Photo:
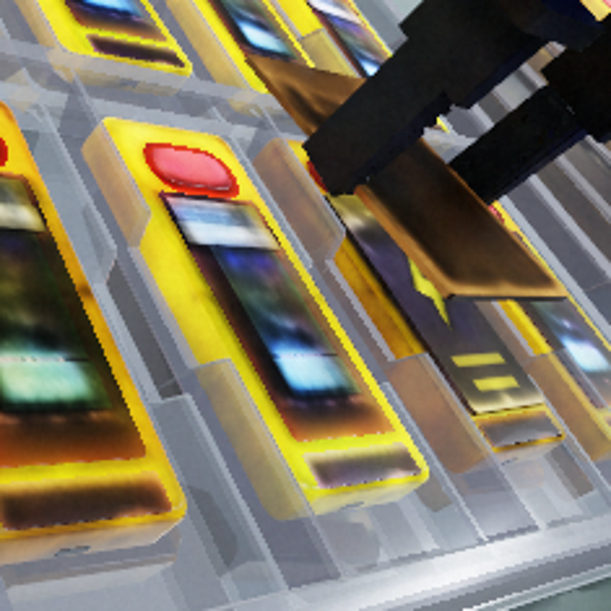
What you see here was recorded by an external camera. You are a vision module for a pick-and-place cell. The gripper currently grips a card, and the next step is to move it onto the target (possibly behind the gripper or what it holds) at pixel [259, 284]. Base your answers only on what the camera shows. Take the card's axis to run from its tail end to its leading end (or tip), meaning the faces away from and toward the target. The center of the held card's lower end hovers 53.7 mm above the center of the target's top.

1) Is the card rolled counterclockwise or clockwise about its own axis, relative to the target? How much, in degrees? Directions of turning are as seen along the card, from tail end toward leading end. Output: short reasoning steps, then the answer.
Across its leading end, its midline runs from (306, 72) to (509, 301)
Matched to the target, that would run from (305, 72) to (510, 301)
So it's rolled about 1° clockwise
Answer: 1° clockwise
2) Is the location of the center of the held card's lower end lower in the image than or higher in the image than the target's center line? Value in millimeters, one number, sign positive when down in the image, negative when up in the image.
4.0
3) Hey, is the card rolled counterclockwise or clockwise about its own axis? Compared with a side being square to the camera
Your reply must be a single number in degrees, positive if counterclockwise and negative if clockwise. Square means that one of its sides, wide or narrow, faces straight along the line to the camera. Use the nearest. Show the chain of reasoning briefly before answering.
Across its leading end, its midline runs from (306, 72) to (509, 301)
Square to the camera, that would run from (268, 74) to (538, 285)
So it's rolled about 28° clockwise
Answer: -28
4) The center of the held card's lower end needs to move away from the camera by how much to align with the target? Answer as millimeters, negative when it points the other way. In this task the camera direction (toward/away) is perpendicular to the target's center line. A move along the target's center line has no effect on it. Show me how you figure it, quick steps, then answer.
Leading end at (398, 175), target at (259, 284)
Gap along the axis ≈ 53.7 mm
Pushed straight on, it lands at (267, 295)
Its miss has a component of 2.5 px closer to the camera
Scale that way ≈ 1.71 px/mm
Offset = 2.5 / 1.71 = 1.5 mm
Answer: 1.5
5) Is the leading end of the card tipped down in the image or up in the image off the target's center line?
Down
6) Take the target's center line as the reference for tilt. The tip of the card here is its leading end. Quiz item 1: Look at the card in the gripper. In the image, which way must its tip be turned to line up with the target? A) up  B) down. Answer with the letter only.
A
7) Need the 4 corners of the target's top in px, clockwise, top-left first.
(100, 112), (225, 133), (438, 476), (309, 497)
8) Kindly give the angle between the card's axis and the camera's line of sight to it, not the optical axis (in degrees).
70
